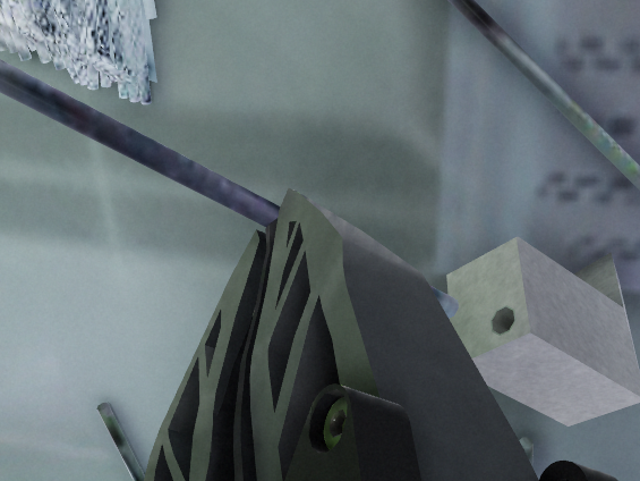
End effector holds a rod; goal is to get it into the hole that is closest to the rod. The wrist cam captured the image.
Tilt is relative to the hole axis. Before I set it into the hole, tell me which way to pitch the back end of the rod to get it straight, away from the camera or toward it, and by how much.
Toward the camera by 3°
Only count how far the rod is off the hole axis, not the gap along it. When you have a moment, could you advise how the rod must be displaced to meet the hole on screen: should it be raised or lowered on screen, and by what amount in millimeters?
Raised, 3 mm
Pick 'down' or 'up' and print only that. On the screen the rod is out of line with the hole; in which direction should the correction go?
up
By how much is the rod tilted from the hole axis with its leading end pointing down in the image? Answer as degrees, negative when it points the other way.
-2
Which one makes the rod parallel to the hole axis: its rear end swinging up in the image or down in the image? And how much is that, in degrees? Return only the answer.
up, 2°
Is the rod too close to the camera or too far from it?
Too close
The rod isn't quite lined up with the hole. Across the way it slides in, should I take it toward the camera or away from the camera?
away
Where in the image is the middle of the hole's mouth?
(503, 320)
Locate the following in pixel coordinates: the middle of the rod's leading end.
(450, 308)
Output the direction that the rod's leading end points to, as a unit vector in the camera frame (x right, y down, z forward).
[0.80, 0.42, 0.43]
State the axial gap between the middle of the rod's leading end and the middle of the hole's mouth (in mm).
17 mm
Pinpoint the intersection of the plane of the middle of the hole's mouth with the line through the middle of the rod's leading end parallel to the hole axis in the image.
(502, 337)
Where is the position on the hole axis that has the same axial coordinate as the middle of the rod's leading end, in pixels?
(452, 290)
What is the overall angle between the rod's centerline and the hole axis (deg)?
4°
